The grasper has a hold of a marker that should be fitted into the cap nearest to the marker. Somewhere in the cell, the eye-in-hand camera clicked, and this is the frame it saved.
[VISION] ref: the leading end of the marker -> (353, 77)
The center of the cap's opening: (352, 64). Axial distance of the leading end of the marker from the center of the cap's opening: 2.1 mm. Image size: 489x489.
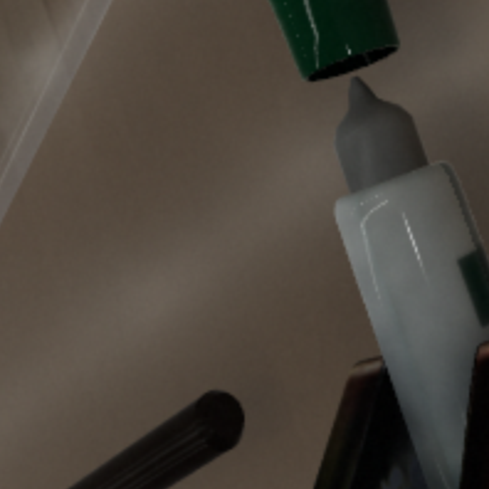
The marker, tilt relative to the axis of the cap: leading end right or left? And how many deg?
0 degrees
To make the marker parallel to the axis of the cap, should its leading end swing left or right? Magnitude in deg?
0 degrees
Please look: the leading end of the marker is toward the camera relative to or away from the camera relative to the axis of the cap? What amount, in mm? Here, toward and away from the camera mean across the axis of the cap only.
Can't tell exactly from this view: probably between 9 mm toward and 2 mm away. A closer look or another angle would help.
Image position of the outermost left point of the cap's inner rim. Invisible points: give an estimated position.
(307, 80)
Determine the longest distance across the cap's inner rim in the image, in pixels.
95 px
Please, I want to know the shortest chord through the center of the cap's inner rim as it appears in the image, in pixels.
14 px
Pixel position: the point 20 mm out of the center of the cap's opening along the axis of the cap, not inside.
(400, 196)
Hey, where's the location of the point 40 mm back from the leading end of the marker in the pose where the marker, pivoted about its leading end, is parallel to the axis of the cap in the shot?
(454, 357)
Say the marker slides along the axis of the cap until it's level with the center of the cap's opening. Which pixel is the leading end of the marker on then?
(348, 62)
